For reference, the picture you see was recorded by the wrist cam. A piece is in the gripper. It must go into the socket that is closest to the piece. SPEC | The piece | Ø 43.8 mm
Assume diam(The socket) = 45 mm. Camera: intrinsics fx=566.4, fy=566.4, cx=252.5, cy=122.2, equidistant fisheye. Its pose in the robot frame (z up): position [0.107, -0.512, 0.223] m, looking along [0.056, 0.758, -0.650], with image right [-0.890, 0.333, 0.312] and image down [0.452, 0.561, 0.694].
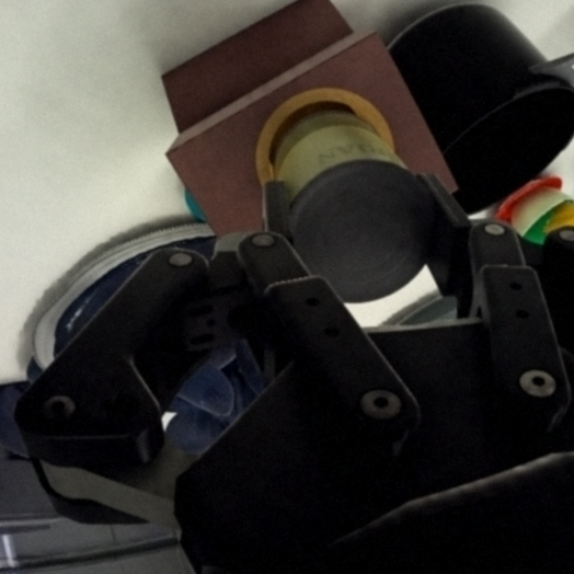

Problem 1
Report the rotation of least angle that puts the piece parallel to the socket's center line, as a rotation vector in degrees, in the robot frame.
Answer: [5, -2, -2]

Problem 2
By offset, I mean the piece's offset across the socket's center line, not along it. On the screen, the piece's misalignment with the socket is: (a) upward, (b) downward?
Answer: (b) downward

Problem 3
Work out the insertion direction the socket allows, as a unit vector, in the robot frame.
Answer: [0.00, 0.67, -0.75]

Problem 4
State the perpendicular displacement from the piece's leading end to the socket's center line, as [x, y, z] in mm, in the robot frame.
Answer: [-0.2, -1.4, -1.2]

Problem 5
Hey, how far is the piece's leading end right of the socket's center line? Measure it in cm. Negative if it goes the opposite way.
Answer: 0.1

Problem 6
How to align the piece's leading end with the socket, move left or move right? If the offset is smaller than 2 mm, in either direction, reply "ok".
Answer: ok

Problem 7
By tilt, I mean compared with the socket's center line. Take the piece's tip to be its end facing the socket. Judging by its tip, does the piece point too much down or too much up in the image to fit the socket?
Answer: up

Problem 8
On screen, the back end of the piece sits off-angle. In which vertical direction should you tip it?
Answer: Up

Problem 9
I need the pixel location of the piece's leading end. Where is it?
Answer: (331, 167)

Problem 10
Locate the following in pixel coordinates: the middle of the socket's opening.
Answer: (326, 158)

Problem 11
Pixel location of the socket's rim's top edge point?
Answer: (327, 100)

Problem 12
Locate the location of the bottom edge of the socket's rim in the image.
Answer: (324, 213)

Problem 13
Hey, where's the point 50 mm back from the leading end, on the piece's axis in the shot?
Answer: (355, 220)

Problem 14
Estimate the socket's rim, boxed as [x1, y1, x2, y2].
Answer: [268, 100, 382, 213]

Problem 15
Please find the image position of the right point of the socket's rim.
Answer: (382, 157)

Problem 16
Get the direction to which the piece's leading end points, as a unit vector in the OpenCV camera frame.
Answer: [-0.01, -0.23, 0.97]

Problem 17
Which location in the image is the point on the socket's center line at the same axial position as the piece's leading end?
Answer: (329, 163)

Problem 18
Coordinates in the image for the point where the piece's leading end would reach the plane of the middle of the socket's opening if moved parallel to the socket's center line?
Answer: (327, 162)
